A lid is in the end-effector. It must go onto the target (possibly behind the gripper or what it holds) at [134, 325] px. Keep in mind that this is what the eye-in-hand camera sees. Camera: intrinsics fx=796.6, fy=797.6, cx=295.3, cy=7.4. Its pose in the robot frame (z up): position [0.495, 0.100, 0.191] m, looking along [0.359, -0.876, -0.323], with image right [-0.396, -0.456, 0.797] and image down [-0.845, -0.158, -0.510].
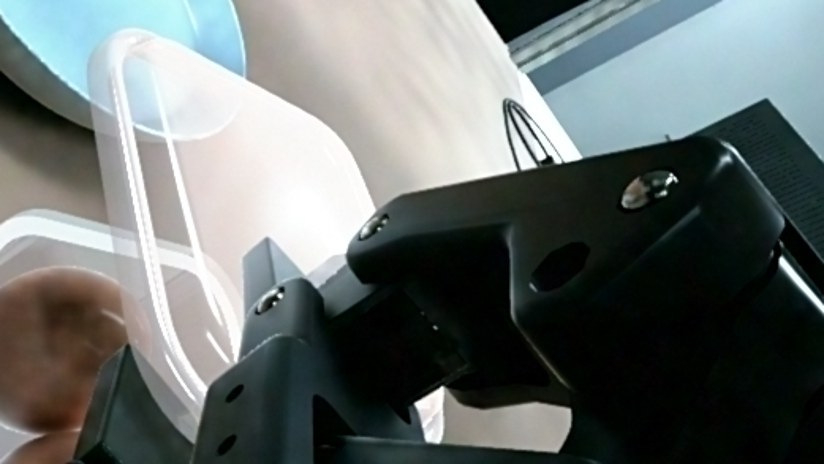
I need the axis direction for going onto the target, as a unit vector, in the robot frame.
[0.00, 0.00, -1.00]
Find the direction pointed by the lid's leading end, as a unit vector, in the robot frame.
[-0.10, -0.01, -1.00]
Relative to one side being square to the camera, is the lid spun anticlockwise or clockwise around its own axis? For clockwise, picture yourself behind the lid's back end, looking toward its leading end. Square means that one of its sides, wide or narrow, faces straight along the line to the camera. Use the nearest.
Clockwise
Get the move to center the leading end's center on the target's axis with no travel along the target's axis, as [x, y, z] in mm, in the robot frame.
[-3.6, 6.2, 0.0]
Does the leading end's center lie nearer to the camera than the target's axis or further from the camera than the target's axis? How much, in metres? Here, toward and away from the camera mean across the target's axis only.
Further, 0.0066 m
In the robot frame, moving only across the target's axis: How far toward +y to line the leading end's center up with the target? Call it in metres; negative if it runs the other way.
0.0062
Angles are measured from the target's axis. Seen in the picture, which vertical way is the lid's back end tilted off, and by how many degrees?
Up, 6°
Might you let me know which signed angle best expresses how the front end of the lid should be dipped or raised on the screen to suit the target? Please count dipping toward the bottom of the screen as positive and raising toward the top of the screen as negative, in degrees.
-6°
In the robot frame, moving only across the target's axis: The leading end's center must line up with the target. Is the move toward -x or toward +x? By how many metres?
-x, 0.0036 m
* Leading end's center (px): (266, 243)
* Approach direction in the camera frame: [-0.80, 0.51, 0.32]
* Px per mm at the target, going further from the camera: 2.7
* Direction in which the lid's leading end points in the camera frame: [-0.75, 0.59, 0.29]
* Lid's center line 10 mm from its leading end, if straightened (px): (298, 225)
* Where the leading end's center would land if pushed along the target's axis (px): (145, 306)
